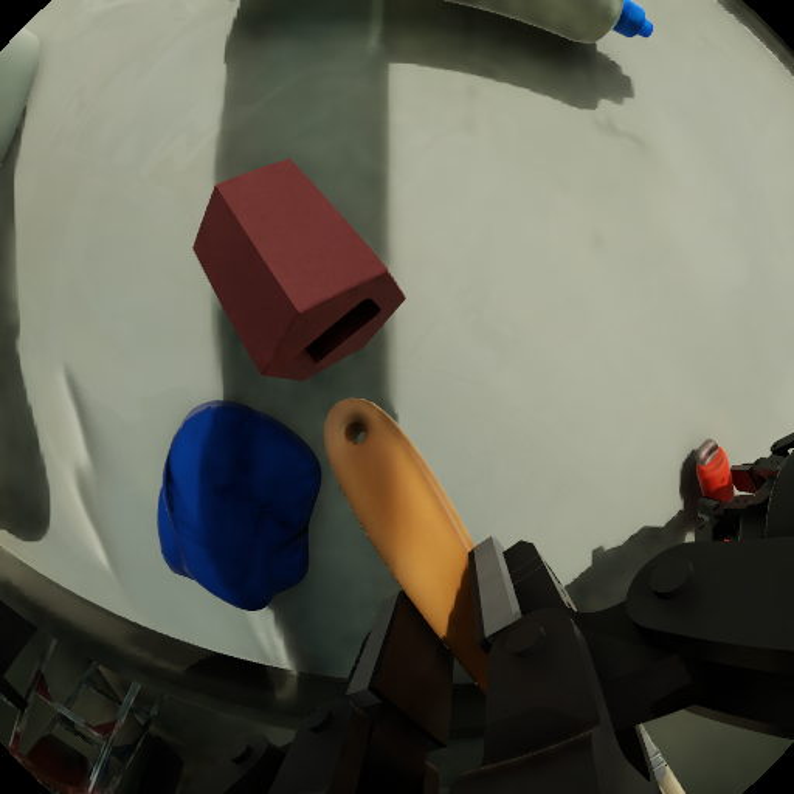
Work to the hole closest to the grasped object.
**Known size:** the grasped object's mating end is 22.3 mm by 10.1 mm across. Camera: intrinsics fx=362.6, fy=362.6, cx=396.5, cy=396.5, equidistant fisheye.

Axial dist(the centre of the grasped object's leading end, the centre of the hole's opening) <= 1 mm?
No
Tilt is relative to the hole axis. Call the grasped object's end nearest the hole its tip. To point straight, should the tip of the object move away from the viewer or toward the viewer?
toward
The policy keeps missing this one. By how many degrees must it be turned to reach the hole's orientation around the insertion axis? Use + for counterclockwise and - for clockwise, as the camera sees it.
7°
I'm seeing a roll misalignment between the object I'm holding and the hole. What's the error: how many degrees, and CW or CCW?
7° CW
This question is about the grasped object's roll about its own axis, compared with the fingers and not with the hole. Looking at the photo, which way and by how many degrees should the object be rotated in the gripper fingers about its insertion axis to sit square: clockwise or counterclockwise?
counterclockwise, 5°
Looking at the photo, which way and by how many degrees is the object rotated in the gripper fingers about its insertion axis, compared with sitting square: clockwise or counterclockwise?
clockwise, 5°
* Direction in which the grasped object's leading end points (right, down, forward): [-0.50, -0.74, 0.44]
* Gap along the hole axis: 0.0184 m
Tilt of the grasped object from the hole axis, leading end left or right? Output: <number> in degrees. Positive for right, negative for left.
+3
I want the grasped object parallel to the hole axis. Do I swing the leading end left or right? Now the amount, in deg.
Left, 3°
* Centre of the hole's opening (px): (339, 333)
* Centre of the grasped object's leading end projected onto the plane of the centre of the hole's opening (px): (308, 356)
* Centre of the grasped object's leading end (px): (342, 406)
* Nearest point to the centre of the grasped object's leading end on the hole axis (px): (374, 382)
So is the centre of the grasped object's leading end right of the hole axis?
No
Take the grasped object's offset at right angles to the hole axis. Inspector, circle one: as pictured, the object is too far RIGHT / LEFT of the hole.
Left
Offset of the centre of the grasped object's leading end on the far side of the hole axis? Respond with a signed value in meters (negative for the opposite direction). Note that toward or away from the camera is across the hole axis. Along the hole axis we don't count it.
+0.0013
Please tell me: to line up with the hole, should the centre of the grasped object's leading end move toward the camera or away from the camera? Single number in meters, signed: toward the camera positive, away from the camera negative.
+0.0013
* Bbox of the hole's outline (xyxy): [291, 295, 382, 365]
